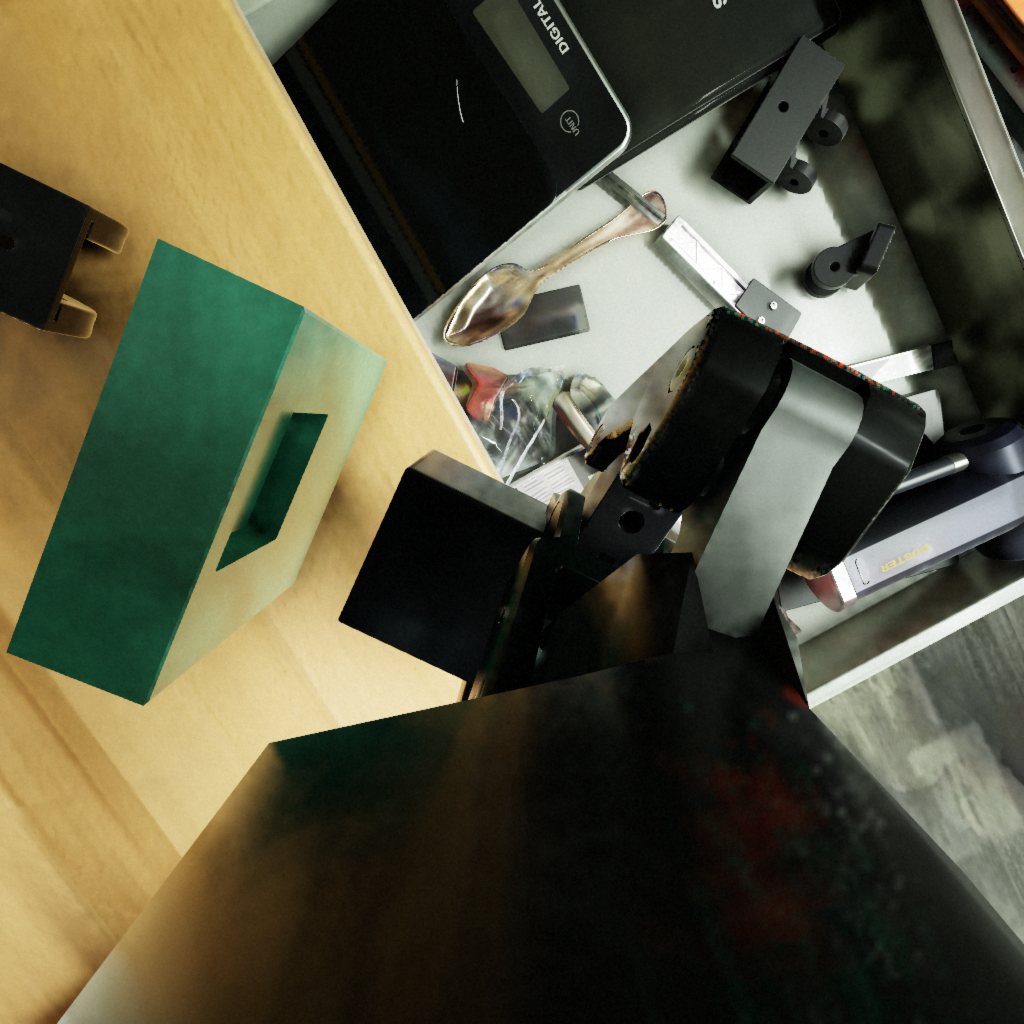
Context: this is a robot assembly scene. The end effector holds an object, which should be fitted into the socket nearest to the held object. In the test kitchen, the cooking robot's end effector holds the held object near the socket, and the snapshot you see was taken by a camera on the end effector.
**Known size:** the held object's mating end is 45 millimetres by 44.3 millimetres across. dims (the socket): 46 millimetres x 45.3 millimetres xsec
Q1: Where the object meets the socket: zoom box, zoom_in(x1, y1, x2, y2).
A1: zoom_in(100, 210, 590, 700)
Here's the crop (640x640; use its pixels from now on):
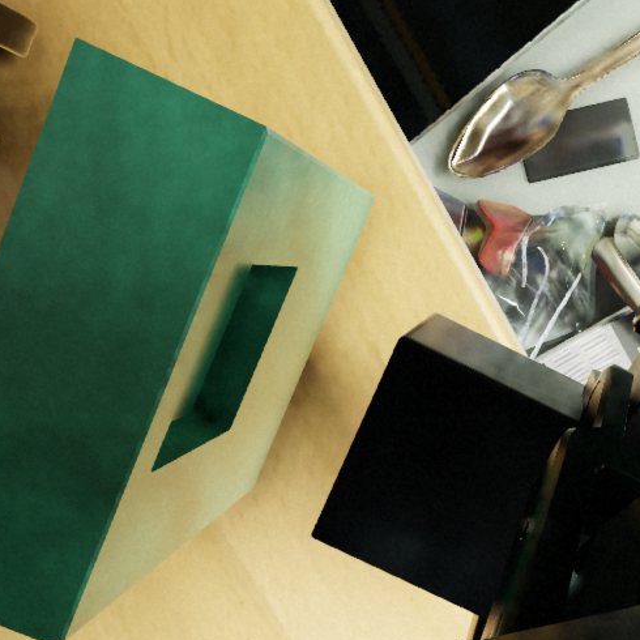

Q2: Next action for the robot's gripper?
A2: Turn the object 4.0° clockwise, as seen from its tail end. Move the object 1.8 mm toward the bottom of the picture and 9.3 mm further from the camera. Then guide it straight in.

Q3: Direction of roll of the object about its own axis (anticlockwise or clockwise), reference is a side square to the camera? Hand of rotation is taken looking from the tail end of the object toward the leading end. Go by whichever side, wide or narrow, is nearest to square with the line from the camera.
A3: Anticlockwise

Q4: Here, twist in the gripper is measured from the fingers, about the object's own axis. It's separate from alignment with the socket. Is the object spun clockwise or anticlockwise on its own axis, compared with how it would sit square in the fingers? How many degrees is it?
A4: Clockwise, 0.5°
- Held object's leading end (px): [376, 411]
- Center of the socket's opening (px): [232, 358]
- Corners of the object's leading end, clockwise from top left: [400, 333], [431, 309], [358, 469], [307, 537]
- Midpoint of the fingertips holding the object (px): [579, 500]
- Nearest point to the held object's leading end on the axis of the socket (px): [375, 420]
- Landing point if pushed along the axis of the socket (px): [225, 345]
